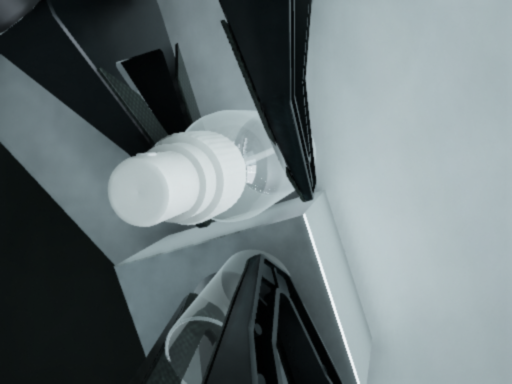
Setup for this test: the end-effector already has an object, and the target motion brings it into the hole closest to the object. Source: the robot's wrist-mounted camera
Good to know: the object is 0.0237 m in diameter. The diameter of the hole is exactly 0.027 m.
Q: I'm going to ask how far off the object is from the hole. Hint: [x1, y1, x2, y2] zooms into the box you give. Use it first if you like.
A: [140, 160, 360, 380]
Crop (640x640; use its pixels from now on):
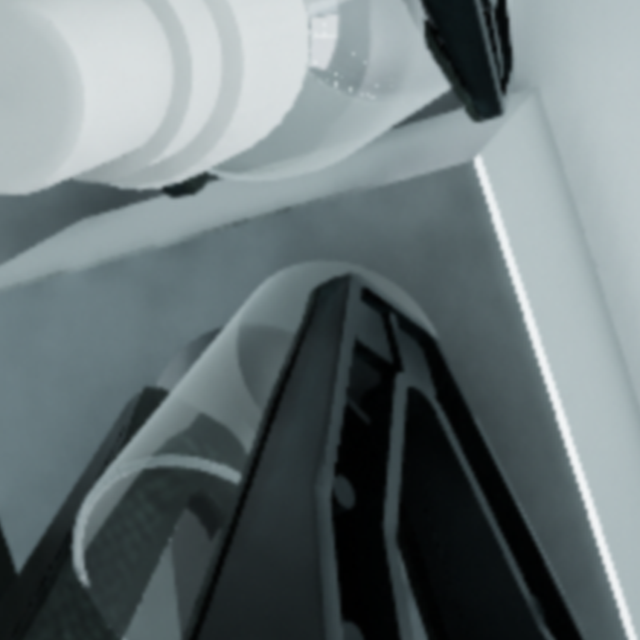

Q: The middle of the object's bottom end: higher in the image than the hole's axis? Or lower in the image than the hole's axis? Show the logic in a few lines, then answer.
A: Leading end at (338, 361), hole at (259, 437)
Gap along the axis ≈ 5.0 mm
Pushed straight in, it lands at (350, 346)
Its miss has a component of 99.3 px toward the top of the picture
Scale that way ≈ 8.38 px/mm
Offset = 99.3 / 8.38 = 11.8 mm
Answer: Higher

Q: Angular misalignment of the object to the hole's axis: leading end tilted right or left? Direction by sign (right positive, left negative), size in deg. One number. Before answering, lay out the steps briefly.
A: Leading end at (338, 361)
30 mm back along its center line: (239, 512)
If it were straight, that would be at (249, 473)
The difference has a component of 12.1 px left
At about 10.58 px/mm, that's 12.1 / 10.58 = 1.1 mm
Its back end leans asin(1.1 / 30) = 2° that way, so its leading end points right
Answer: +2

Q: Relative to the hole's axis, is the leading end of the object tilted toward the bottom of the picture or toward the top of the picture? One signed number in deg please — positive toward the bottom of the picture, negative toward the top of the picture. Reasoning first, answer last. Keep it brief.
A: Leading end at (338, 361)
30 mm back along its center line: (239, 512)
If it were straight, that would be at (249, 473)
The difference has a component of 42.0 px toward the bottom of the picture
At about 10.43 px/mm, that's 42.0 / 10.43 = 4.0 mm
Its back end leans asin(4.0 / 30) = 8° that way, so its leading end points toward the top of the picture
Answer: -8
